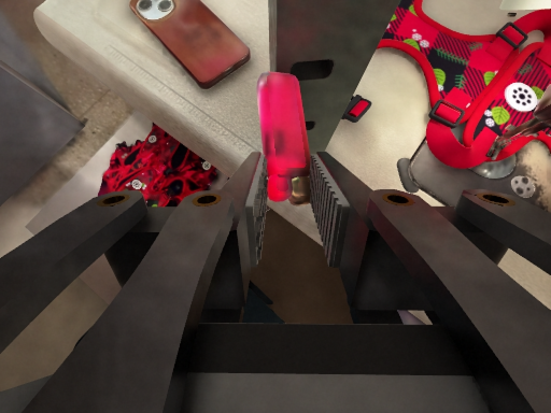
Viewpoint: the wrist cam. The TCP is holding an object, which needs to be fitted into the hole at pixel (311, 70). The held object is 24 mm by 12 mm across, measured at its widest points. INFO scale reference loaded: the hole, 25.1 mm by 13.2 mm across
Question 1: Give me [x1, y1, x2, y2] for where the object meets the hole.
[170, 0, 370, 200]
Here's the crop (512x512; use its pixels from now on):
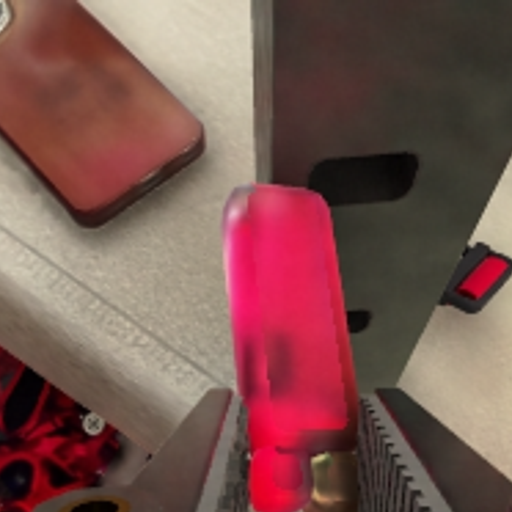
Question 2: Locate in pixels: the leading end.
[272, 199]
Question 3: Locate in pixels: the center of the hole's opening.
[361, 181]
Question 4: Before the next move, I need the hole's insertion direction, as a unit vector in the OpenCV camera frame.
[-0.11, -0.97, 0.21]
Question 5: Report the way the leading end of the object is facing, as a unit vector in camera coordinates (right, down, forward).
[-0.11, -0.97, 0.20]
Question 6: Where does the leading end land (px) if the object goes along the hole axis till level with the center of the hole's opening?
[269, 179]
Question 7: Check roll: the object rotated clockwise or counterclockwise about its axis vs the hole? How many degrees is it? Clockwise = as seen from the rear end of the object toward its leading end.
13° clockwise
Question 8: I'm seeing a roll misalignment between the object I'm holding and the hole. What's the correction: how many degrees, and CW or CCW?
13° CCW
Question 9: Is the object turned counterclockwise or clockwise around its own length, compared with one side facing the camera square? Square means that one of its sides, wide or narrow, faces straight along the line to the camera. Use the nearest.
Clockwise
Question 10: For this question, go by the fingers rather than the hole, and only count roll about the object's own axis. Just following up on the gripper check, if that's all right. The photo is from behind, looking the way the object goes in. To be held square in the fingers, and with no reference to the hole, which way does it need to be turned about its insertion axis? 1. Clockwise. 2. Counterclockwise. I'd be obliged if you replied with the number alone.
2
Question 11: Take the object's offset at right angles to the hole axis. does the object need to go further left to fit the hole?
no
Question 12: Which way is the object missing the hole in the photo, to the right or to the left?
It's missing it to the left.
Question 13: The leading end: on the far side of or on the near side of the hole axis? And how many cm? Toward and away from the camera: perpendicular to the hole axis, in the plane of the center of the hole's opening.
0.73 cm to the near side
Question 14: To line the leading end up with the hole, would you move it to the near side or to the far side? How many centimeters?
0.73 cm to the far side
